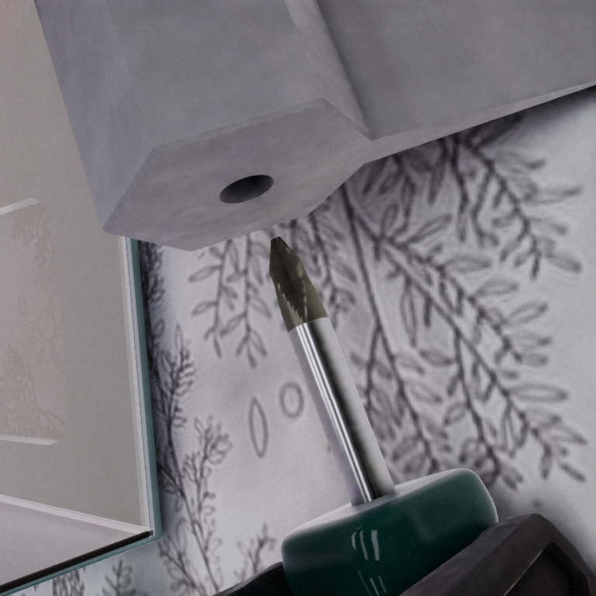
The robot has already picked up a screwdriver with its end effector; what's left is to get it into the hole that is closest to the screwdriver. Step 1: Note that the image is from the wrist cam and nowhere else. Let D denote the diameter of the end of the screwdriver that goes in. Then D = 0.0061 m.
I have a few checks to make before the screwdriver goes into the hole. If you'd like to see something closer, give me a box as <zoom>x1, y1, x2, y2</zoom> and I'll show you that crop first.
<zoom>60, 80, 410, 430</zoom>
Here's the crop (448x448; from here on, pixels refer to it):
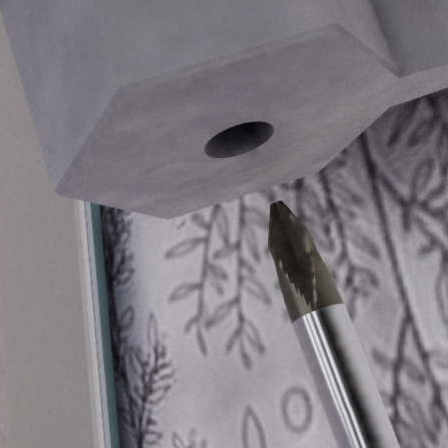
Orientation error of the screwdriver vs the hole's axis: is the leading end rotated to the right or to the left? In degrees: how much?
Left, 1°
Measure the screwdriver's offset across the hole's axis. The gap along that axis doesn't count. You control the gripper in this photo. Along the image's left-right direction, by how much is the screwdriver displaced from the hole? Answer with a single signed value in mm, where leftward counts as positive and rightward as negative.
-1.4 mm
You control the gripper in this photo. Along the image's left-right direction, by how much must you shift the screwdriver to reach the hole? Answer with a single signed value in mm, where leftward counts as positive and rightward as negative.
+1.4 mm
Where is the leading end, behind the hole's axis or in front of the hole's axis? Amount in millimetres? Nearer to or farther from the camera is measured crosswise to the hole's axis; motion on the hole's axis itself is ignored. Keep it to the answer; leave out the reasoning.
Behind, 13.4 mm
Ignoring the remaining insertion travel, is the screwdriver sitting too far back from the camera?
Yes.
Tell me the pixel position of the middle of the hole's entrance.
(239, 140)
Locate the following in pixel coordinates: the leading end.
(276, 203)
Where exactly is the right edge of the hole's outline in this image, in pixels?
(273, 128)
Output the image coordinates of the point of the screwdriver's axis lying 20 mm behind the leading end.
(340, 373)
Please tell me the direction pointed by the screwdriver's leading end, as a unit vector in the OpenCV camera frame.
[-0.35, -0.91, 0.22]
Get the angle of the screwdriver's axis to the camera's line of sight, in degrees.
72°
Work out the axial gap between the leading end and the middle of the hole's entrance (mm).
2.8 mm
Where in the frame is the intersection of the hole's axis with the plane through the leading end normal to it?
(248, 166)
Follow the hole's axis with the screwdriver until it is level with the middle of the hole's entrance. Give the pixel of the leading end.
(268, 180)
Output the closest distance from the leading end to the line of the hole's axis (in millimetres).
13.5 mm
